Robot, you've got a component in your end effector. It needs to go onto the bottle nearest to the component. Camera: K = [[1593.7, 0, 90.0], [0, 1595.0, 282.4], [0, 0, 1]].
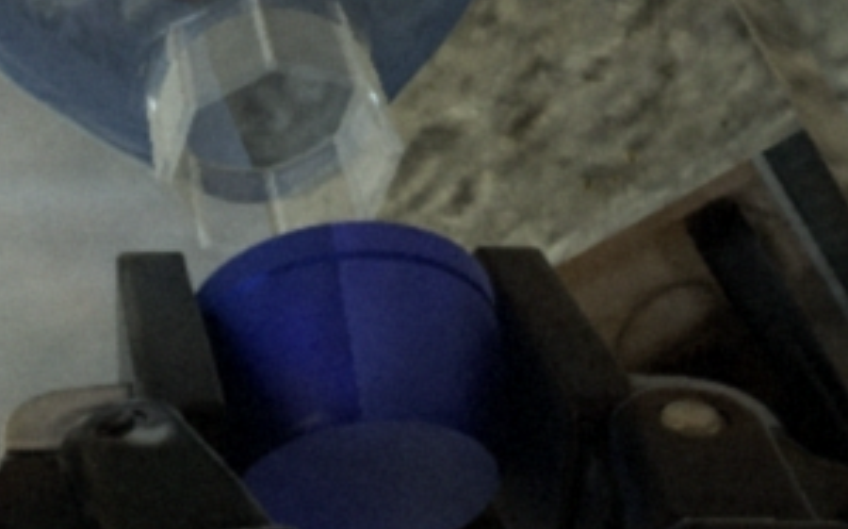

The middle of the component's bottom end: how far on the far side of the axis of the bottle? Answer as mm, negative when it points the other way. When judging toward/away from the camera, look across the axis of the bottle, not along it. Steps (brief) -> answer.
Leading end at [335, 313], bottle at [281, 167]
Gap along the axis ≈ 12.7 mm
Pushed straight on, it lands at [316, 241]
Its miss has a component of 81.2 px away from the camera
Scale that way ≈ 7.54 px/mm
Offset = 81.2 / 7.54 = 10.8 mm
So: +10.8
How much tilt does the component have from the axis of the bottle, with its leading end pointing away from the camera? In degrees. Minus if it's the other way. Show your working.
If it were straight, the component would be seen about 40° from end-on
It's seen about 53° from end-on
Its back end leans 53 - 40 = 13° away from the camera, so its leading end points toward the camera
So: -13
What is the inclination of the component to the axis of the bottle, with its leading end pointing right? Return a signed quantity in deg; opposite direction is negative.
+4
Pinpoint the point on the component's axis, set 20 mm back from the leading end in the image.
[363, 480]
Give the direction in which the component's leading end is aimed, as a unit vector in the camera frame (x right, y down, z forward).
[-0.03, -0.78, 0.62]
